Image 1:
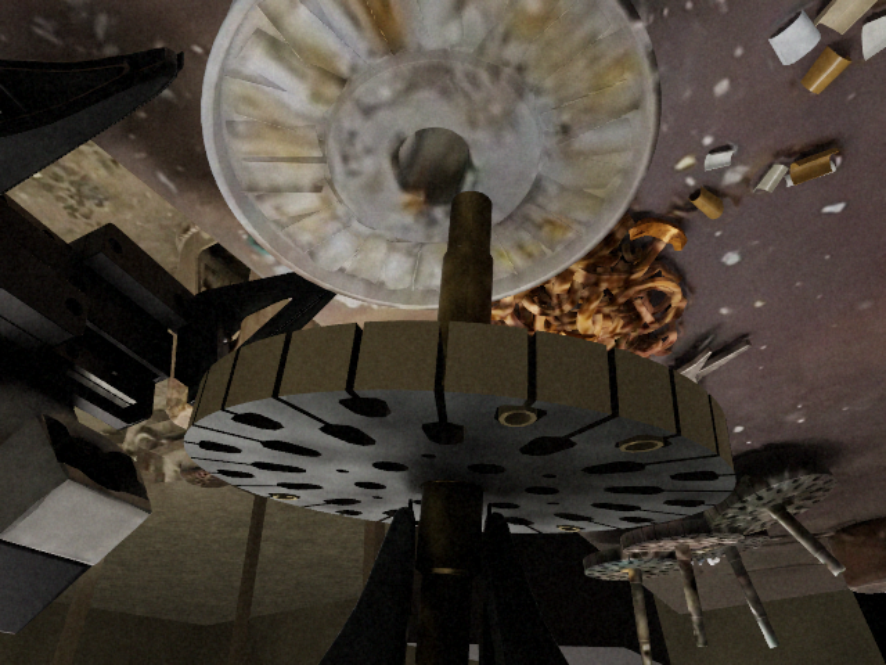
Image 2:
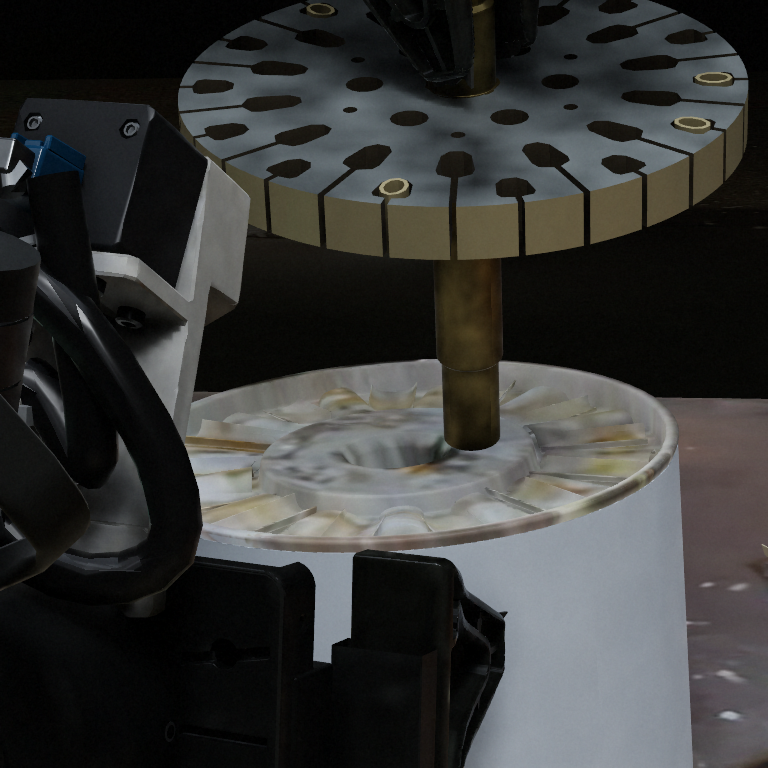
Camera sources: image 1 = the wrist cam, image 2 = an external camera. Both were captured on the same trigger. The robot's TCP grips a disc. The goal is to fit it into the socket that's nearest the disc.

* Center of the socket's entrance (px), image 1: x=434, y=165
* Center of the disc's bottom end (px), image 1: x=471, y=204
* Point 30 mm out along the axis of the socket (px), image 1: x=438, y=233
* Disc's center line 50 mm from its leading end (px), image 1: x=462, y=343
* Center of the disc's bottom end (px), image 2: x=472, y=437
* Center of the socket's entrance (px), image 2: x=396, y=449
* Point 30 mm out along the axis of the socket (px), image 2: x=387, y=327
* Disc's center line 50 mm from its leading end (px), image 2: x=466, y=246
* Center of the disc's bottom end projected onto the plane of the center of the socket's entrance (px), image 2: x=472, y=446
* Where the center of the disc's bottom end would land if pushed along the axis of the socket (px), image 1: x=471, y=199

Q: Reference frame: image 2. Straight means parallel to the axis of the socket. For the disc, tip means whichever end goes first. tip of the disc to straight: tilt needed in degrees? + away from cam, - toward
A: -12°

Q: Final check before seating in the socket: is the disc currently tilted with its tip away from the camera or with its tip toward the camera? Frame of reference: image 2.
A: It is tilted with its tip 12° away from the camera.

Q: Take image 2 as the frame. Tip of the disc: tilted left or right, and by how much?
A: Left by 2°

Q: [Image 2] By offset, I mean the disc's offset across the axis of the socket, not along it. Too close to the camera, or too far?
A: Too close.

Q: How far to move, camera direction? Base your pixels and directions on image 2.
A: 1.5 mm away from the camera.
